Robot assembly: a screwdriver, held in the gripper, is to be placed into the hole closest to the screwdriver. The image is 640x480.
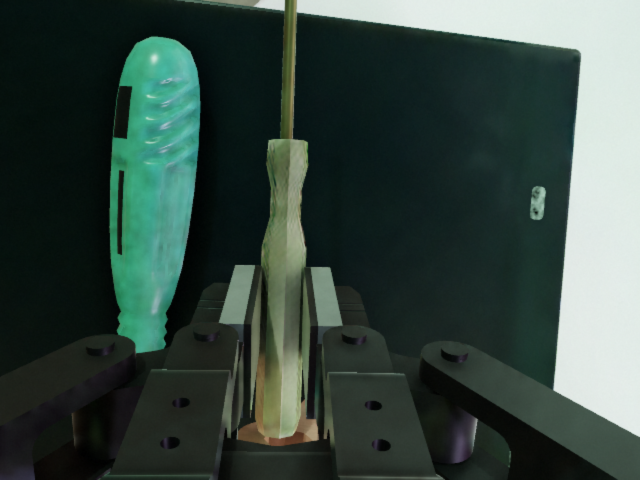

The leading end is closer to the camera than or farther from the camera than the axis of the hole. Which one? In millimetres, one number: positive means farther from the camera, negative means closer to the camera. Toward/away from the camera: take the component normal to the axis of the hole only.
0.2

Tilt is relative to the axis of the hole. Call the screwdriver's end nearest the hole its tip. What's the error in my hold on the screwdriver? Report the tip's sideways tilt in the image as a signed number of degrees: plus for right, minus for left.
4.5°

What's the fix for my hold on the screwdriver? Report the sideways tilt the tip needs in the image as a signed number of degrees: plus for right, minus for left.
-4.5°

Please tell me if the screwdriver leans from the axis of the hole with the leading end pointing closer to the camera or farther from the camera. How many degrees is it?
Closer, 1.4°

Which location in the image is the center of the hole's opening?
(288, 440)

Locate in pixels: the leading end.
(277, 430)

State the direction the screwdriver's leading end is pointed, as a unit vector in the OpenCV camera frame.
[-0.03, 1.00, 0.06]

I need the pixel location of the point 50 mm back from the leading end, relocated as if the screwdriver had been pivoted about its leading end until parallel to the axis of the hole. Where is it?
(297, 242)

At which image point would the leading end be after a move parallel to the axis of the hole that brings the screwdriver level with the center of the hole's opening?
(276, 438)
